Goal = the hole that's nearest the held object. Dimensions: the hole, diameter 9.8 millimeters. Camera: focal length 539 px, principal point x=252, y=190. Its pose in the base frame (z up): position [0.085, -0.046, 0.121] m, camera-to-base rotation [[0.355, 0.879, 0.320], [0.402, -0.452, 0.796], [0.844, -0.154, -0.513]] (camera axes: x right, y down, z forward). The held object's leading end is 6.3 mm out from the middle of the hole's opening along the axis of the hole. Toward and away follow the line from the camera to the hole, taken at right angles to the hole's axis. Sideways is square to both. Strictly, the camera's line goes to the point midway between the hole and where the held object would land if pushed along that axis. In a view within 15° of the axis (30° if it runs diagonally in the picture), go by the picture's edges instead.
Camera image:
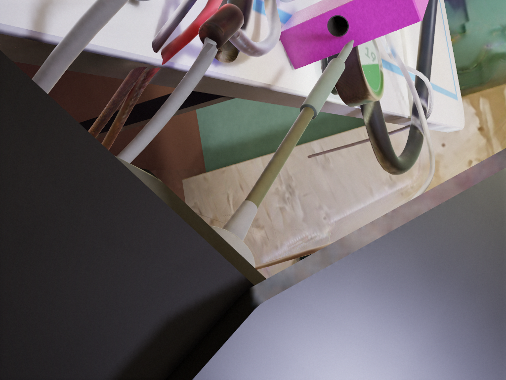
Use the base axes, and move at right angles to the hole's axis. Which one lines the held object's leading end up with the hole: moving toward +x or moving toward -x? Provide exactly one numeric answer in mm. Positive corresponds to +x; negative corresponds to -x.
-7.3

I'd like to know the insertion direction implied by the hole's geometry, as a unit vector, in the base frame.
[-0.15, 0.99, 0.00]

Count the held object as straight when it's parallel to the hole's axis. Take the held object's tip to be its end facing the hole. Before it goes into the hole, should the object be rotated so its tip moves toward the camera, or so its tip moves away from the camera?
It should be rotated so its tip moves away from the camera.

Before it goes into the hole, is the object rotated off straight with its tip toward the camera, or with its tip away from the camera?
It's rotated with its tip toward the camera.

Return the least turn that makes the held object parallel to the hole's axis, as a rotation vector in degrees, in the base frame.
[-3, 0, -1]

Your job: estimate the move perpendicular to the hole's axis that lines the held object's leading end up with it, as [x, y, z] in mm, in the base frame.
[-7.3, -1.1, -6.4]
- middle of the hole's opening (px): x=337, y=26
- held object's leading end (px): x=352, y=40
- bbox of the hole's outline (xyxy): [328, 16, 347, 35]
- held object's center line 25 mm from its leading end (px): x=338, y=63
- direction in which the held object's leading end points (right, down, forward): [0.38, -0.60, 0.70]
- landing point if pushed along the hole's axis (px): x=355, y=36
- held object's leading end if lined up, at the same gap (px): x=335, y=30
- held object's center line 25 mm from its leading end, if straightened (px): x=341, y=61
